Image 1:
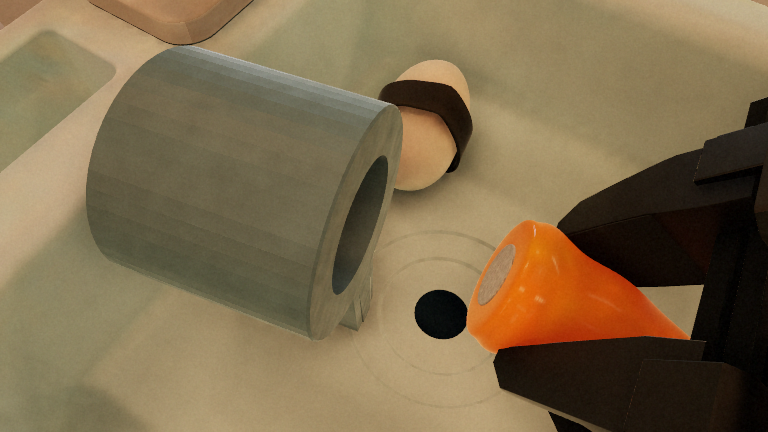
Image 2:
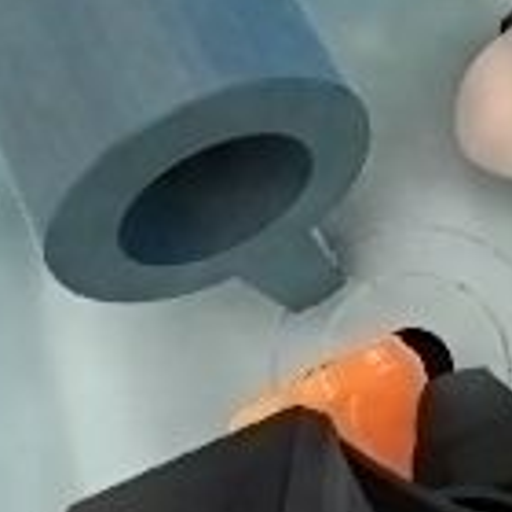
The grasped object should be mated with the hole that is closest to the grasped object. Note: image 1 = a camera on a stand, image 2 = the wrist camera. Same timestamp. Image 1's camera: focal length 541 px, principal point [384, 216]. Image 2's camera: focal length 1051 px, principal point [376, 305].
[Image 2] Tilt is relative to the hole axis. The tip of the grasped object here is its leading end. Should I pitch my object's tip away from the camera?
Yes.
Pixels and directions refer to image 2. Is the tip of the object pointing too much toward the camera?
Yes
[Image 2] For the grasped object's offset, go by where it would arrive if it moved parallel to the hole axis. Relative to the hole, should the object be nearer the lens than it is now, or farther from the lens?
Nearer
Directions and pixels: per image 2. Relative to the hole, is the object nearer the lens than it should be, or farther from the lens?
Farther
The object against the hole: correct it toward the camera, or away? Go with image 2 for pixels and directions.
toward the camera
